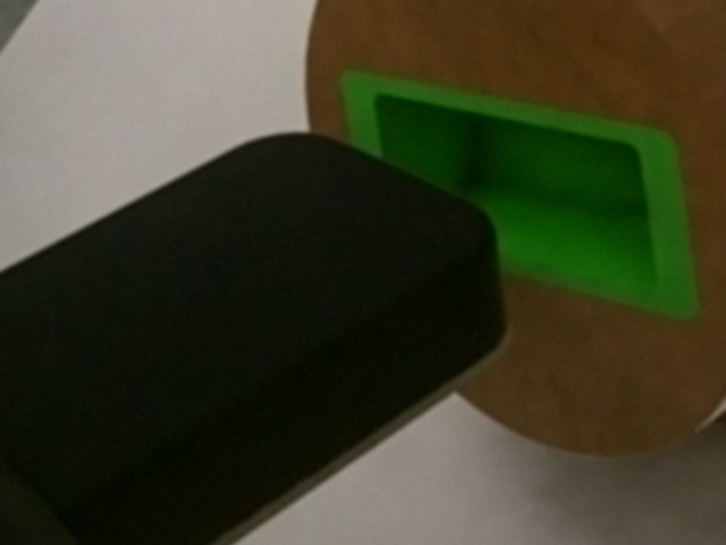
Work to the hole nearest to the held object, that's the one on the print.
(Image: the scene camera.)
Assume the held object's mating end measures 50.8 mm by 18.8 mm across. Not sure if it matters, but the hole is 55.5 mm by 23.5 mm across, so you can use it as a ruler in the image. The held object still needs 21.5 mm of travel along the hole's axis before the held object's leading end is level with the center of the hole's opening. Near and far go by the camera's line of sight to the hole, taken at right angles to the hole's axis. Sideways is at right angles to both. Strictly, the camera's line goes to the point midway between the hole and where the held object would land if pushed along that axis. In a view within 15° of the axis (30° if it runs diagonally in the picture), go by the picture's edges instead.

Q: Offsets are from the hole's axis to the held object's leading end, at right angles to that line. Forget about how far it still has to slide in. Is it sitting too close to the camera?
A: Yes

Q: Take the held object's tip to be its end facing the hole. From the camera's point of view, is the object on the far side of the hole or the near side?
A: The near side

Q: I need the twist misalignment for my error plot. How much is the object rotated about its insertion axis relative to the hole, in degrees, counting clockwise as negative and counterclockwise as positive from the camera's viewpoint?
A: -7.8°

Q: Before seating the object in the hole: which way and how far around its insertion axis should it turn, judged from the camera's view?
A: counterclockwise 7.8°

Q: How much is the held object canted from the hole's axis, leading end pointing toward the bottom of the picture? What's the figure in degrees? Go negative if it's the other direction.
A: -1.6

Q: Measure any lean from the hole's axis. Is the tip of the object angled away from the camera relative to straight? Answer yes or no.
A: no

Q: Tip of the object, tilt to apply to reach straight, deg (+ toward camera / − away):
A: -5.9°
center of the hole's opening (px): (508, 188)
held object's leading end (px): (414, 218)
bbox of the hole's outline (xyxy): [370, 91, 659, 295]
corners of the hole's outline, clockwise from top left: (370, 91), (640, 145), (659, 295), (393, 225)
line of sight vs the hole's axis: 50.2°
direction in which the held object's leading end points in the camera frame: [0.68, -0.38, 0.63]
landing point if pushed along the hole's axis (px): (515, 162)
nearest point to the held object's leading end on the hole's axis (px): (408, 245)
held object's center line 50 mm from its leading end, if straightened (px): (131, 375)
